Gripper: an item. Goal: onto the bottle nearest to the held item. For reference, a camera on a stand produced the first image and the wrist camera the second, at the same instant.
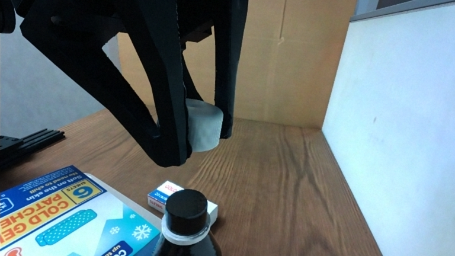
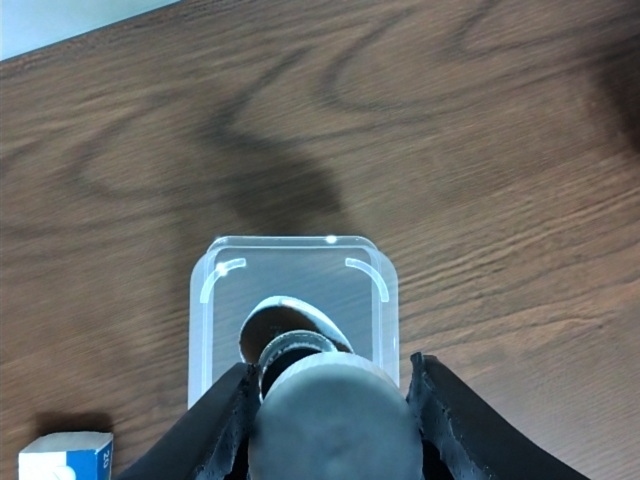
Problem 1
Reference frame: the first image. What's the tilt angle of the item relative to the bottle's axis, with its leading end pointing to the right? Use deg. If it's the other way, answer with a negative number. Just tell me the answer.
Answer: -6
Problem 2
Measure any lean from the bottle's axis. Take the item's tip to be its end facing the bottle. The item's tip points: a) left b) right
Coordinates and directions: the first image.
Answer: a
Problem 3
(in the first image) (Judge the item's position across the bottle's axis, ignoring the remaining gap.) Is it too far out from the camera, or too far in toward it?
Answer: Too far in toward the camera, 7.2 mm.
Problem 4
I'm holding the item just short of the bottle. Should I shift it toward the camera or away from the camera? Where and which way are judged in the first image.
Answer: I should shift it away from the camera.
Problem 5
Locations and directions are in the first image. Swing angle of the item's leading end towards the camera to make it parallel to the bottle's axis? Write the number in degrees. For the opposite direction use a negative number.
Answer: -1
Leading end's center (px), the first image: x=188, y=137
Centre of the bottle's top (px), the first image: x=186, y=201
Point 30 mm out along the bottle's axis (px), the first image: x=187, y=158
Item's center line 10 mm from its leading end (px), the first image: x=190, y=117
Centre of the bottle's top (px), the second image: x=301, y=389
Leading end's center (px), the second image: x=334, y=428
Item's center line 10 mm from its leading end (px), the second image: x=334, y=445
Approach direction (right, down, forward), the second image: [-0.06, 0.05, 1.00]
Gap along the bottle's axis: 46.2 mm
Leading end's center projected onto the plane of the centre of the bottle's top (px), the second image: x=319, y=372
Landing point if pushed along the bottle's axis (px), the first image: x=186, y=210
